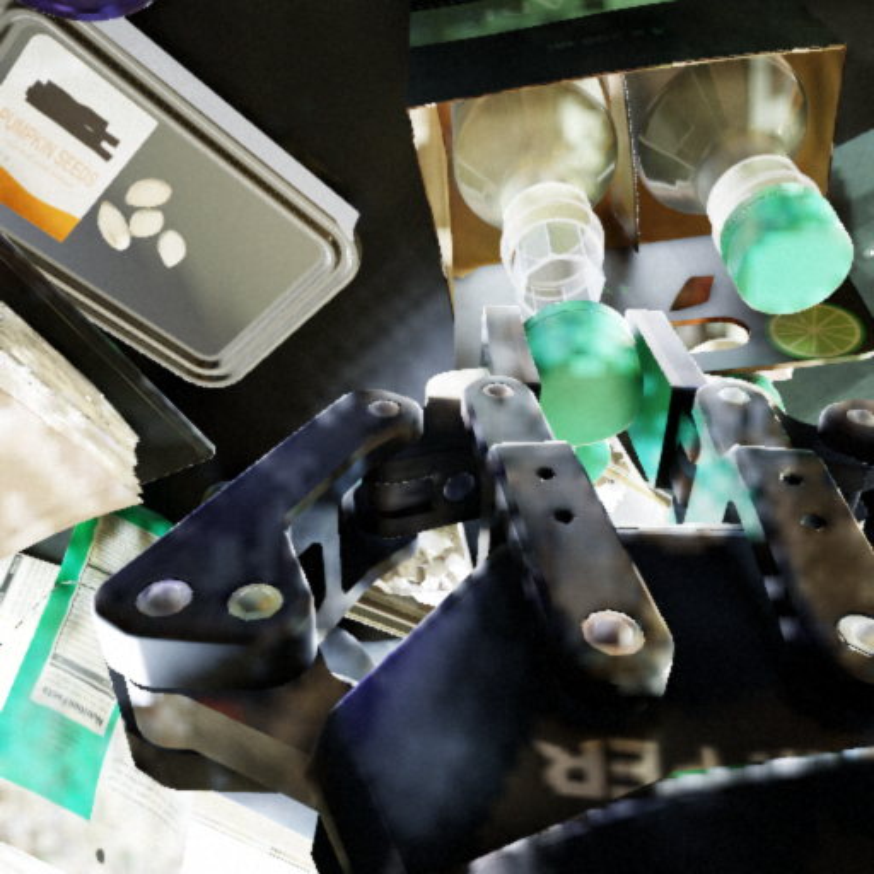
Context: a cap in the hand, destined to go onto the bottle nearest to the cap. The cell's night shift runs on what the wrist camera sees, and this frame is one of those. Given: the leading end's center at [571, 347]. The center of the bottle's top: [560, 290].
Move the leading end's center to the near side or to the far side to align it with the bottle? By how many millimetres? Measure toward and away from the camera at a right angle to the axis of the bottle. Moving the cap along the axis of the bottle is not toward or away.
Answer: Far side, 2.3 mm
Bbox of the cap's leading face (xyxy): [511, 299, 631, 391]
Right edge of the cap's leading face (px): [631, 335]
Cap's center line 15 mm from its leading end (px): [580, 396]
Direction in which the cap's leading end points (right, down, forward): [0.00, -0.72, 0.69]
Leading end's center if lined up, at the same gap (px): [573, 355]
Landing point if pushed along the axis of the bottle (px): [558, 282]
